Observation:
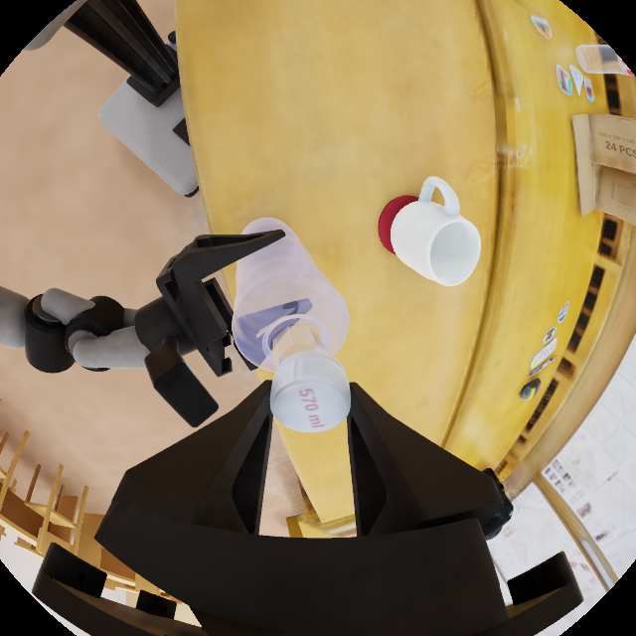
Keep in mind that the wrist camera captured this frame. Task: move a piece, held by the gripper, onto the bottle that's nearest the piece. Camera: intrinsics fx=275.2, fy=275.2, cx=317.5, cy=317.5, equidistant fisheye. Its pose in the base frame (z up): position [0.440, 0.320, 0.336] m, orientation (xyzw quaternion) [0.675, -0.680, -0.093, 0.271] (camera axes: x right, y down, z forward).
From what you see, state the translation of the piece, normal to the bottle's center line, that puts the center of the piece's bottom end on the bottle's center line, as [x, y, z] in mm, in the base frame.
[-3.1, 0.6, 0.0]
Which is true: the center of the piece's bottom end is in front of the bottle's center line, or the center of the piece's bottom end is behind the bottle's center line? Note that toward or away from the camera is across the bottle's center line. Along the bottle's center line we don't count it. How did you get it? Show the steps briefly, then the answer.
Leading end at (310, 379), bottle at (302, 363)
Gap along the axis ≈ 15.5 mm
Pushed straight on, it lands at (303, 358)
Its miss has a component of 4.3 px toward the viewer
Scale that way ≈ 1.54 px/mm
Offset = 4.3 / 1.54 = 2.8 mm
=> In front
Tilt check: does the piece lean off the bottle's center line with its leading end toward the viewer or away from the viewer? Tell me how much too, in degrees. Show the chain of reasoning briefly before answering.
Leading end at (310, 379)
10 mm back along its center line: (310, 394)
If it were straight, that would be at (315, 394)
The difference has a component of 1.3 px toward the viewer
At about 1.58 px/mm, that's 1.3 / 1.58 = 0.8 mm
Its rear end leans asin(0.8 / 10) = 5° that way, so its leading end points away from the viewer
=> Away, 5°
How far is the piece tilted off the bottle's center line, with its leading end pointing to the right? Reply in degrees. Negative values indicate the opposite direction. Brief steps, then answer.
Leading end at (310, 379)
10 mm back along its center line: (310, 394)
If it were straight, that would be at (315, 394)
The difference has a component of 5.1 px to the left
At about 2.38 px/mm, that's 5.1 / 2.38 = 2.1 mm
Its rear end leans asin(2.1 / 10) = 12° that way, so its leading end points to the right
=> 12
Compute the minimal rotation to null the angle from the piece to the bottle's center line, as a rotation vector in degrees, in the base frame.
[13, -1, 0]
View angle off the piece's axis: 41°
